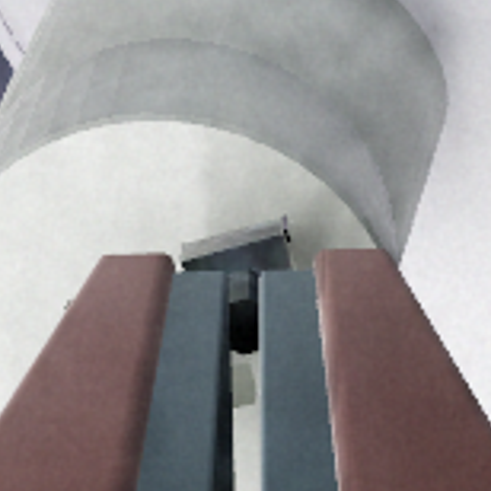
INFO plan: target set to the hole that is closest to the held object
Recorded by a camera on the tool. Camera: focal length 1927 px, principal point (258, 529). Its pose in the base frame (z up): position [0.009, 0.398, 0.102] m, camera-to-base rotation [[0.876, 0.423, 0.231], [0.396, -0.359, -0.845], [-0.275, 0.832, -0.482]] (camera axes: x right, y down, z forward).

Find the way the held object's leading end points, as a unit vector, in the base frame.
[0.03, -0.62, -0.78]
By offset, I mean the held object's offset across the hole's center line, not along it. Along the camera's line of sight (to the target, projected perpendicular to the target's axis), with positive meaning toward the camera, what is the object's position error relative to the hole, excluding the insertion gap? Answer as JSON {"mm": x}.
{"mm": 6.9}
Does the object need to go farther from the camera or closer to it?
Farther from the camera, by 6.9 mm.
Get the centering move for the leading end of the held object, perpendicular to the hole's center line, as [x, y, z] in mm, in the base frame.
[-1.6, -6.8, 4.3]
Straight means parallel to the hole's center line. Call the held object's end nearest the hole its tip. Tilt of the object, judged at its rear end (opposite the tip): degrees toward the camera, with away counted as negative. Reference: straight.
6°
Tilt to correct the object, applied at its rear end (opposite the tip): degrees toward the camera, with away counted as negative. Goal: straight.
-6°
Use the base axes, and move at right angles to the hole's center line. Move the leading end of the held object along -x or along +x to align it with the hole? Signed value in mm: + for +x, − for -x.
-1.6
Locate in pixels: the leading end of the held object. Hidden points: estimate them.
(246, 270)
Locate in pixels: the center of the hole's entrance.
(162, 352)
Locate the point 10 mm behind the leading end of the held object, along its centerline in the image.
(245, 323)
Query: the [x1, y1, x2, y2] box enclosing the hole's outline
[61, 264, 261, 436]
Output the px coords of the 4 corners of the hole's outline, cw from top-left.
(61, 301), (221, 264), (261, 402), (107, 436)
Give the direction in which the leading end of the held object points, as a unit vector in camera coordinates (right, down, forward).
[0.00, -0.41, 0.91]
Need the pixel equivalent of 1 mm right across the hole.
16.1
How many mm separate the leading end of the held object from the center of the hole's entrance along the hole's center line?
1.9 mm
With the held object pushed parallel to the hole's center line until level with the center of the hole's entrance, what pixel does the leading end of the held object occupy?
(246, 258)
